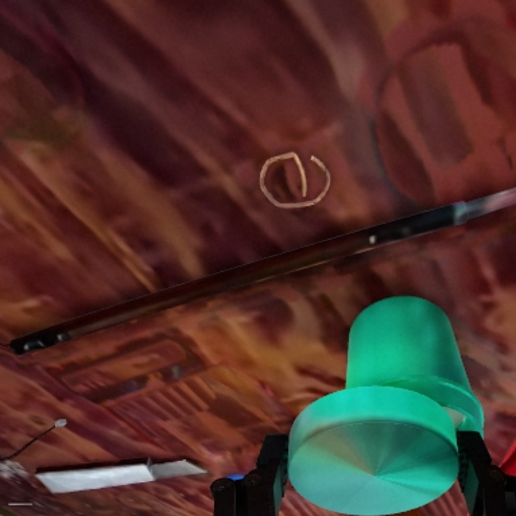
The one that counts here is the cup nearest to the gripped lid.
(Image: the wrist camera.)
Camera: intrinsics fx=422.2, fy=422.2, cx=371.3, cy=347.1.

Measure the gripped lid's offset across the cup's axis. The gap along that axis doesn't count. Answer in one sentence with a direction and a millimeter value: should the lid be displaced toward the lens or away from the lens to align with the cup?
It should be displaced 10.3 mm away from the lens.

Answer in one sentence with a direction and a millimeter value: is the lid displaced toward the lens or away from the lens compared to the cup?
It is displaced 10.3 mm toward the lens.

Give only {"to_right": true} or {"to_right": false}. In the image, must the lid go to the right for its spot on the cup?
{"to_right": true}
